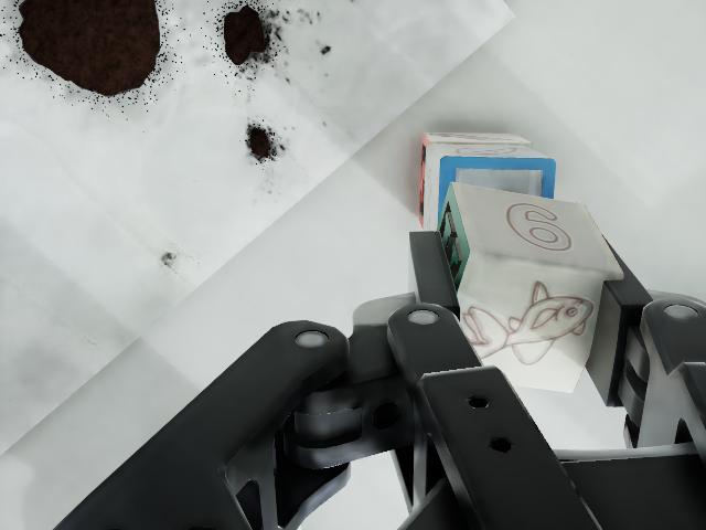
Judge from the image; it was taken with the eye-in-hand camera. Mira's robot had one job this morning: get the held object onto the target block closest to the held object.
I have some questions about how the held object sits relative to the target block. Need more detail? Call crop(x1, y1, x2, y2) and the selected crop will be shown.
crop(330, 80, 610, 360)
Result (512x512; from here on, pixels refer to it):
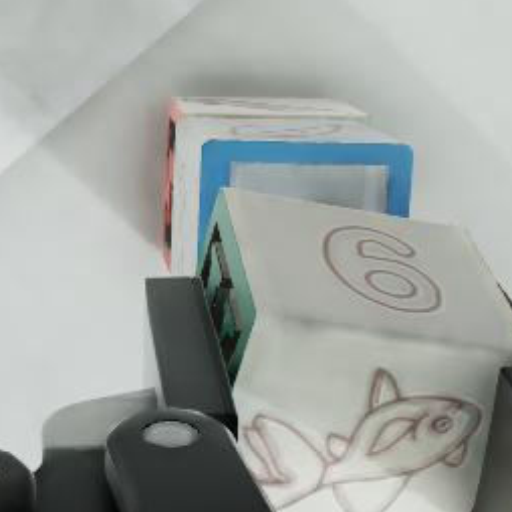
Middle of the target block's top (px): (302, 245)
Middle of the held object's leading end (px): (307, 309)
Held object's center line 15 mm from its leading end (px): (330, 376)
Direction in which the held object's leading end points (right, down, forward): [-0.02, -0.53, 0.85]
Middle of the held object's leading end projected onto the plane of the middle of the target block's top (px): (271, 264)
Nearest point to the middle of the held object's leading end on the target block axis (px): (343, 288)
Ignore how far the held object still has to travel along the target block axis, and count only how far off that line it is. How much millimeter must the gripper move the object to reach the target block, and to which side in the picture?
4 mm to the right
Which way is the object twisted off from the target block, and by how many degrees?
Clockwise, 9.4°
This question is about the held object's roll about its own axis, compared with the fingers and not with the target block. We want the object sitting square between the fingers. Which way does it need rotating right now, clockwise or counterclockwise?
It needs rotating counterclockwise, by 11.8°.
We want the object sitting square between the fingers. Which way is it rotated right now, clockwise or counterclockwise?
Right now it's rotated clockwise, by 11.8°.
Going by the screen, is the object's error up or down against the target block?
The error is down on the screen.
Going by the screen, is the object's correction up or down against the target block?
The correction is up on the screen.
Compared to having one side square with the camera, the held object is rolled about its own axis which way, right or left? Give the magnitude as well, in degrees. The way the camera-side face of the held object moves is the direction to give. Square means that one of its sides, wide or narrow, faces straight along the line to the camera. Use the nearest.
32.2° right
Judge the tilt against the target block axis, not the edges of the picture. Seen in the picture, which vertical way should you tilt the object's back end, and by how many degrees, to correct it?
Up, 16.8°
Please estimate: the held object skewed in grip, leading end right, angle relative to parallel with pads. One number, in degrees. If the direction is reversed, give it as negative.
-0.3
